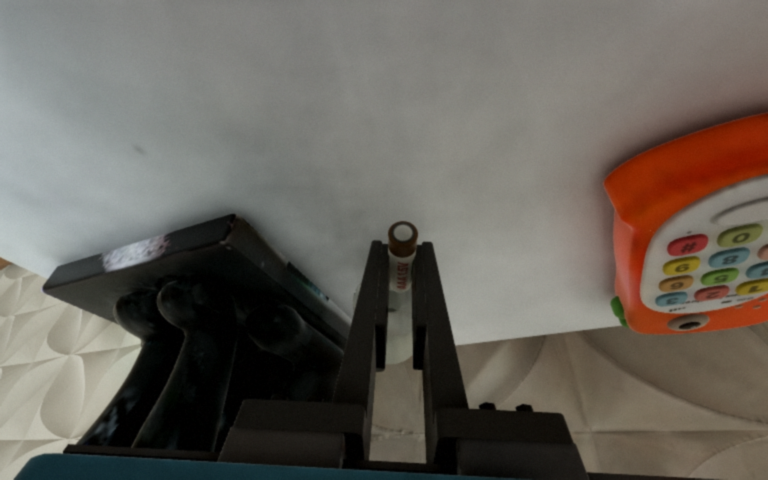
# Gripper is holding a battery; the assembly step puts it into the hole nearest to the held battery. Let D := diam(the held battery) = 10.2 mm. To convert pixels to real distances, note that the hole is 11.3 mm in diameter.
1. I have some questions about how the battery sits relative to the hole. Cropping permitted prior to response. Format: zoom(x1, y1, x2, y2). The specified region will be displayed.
zoom(340, 200, 470, 330)
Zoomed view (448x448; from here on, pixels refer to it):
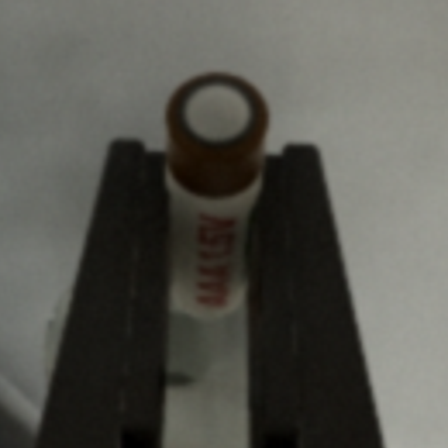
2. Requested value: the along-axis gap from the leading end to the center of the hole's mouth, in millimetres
12 mm
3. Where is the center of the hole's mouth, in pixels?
(173, 348)
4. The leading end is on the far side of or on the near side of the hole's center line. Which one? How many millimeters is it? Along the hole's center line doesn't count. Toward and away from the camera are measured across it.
Far side, 4 mm
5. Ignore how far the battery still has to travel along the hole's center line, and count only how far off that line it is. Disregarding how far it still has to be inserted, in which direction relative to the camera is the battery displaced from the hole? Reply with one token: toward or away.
away
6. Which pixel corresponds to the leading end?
(207, 282)
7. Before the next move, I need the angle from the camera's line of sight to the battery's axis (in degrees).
23°
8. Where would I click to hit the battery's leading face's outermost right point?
(247, 284)
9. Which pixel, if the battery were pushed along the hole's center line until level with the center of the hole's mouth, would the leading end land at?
(204, 326)
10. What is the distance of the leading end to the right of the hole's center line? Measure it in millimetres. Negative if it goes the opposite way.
4
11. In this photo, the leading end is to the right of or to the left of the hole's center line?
Right
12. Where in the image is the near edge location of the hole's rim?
(170, 386)
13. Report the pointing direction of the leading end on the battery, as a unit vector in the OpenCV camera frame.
[0.02, 0.49, 0.87]
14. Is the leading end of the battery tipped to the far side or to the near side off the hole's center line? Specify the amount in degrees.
Far side, 9°
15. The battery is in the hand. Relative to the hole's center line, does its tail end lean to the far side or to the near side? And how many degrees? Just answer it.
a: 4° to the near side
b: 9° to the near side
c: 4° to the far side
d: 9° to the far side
b
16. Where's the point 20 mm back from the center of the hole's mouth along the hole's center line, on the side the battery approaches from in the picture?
(176, 270)
